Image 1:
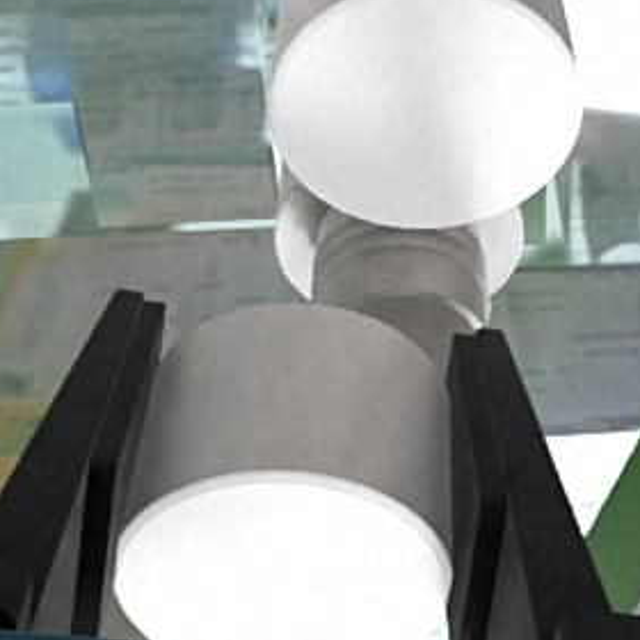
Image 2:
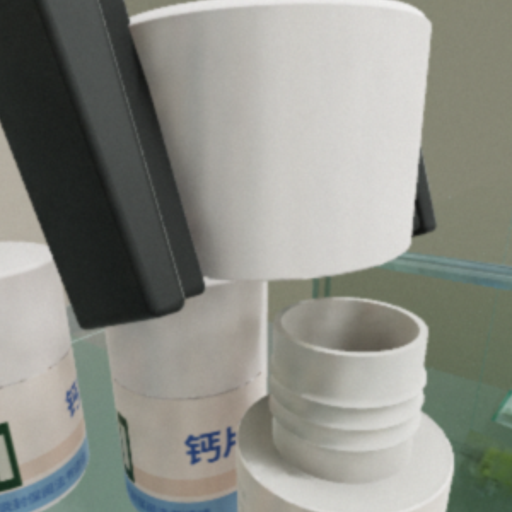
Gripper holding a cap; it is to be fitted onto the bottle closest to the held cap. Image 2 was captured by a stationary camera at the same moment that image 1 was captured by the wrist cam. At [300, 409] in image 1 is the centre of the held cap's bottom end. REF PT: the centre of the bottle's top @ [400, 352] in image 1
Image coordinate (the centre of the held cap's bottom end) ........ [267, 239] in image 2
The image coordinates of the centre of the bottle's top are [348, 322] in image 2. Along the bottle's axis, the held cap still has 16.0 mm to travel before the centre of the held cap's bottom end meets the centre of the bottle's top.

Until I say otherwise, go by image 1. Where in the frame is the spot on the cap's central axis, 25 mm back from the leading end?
[283, 577]
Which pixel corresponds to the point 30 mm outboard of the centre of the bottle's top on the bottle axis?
[403, 532]
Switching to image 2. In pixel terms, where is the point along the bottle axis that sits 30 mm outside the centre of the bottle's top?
[362, 138]
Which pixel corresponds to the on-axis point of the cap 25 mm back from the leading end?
[263, 49]
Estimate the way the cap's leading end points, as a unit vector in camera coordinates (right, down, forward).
[0.04, 0.93, 0.37]
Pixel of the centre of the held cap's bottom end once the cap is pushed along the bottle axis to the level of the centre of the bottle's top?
[267, 336]
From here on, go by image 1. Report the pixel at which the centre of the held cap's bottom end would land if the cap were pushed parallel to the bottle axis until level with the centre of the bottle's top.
[306, 319]
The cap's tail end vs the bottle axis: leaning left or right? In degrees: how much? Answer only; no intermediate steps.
left, 2°
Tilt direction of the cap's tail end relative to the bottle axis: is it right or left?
left
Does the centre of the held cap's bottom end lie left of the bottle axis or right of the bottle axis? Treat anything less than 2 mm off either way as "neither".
left
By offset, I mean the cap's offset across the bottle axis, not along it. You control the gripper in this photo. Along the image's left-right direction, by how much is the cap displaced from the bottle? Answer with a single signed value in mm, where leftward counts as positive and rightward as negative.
+13.9 mm
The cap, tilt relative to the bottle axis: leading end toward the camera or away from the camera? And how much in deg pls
away, 1°
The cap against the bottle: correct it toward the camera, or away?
away
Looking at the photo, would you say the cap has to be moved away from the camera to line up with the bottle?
Yes
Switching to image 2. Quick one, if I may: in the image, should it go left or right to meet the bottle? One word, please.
right
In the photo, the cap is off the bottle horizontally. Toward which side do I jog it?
The right side
